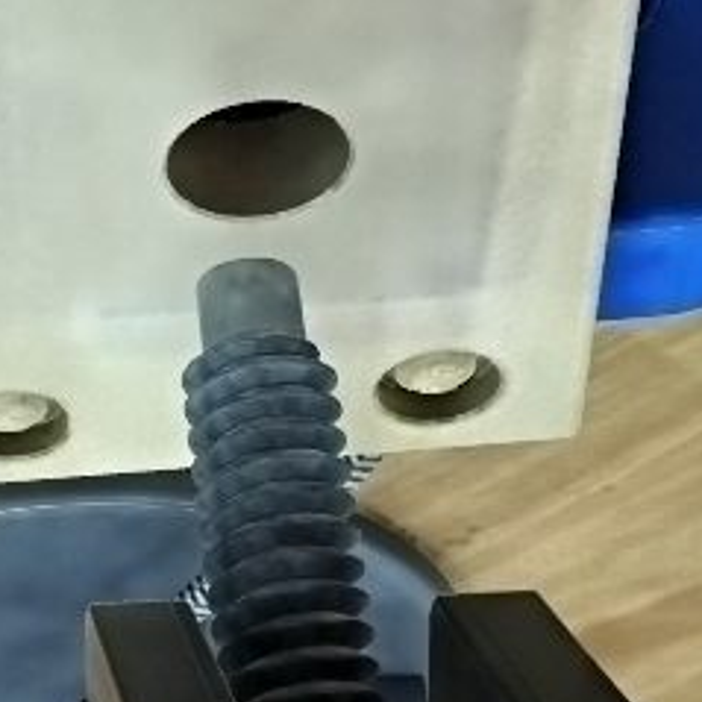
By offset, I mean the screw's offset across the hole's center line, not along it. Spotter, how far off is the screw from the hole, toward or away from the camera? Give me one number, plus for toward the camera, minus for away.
+3.3 mm
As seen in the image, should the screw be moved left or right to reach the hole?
Right
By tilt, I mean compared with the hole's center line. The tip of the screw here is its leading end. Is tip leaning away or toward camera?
toward
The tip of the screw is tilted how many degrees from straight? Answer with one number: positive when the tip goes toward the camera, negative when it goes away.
+10°
